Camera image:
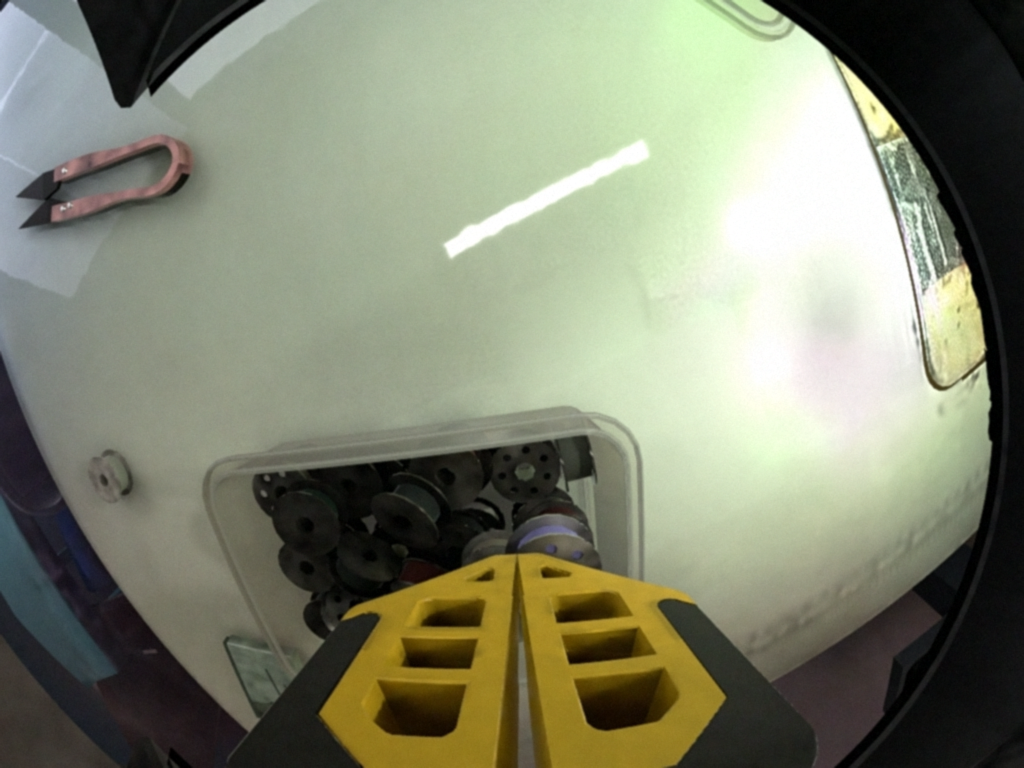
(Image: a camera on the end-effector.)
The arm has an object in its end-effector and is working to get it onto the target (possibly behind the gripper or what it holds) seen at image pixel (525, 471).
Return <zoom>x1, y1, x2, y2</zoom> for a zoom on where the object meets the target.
<zoom>420, 360, 640, 580</zoom>
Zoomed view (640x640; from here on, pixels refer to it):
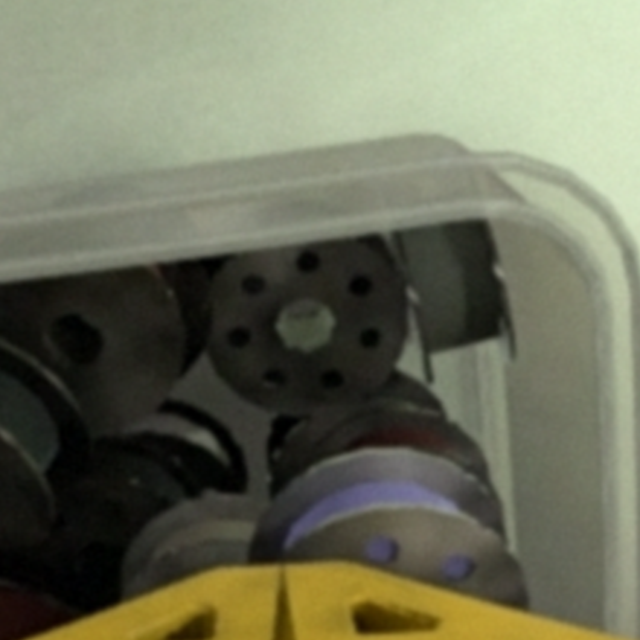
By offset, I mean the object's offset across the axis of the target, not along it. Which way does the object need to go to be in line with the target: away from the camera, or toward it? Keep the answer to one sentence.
It needs to go toward the camera.
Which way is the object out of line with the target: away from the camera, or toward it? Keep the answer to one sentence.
It is out of line away from the camera.
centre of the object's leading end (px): [378, 561]
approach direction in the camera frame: [-0.03, -0.23, 0.97]
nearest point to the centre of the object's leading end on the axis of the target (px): [329, 502]
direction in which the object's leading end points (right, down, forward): [-0.04, -0.22, 0.98]
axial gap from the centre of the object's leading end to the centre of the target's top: 33.8 mm
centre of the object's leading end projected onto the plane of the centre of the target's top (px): [343, 375]
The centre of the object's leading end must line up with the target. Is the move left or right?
left
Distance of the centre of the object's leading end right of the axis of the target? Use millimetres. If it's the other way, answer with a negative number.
3.0
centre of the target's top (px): [305, 324]
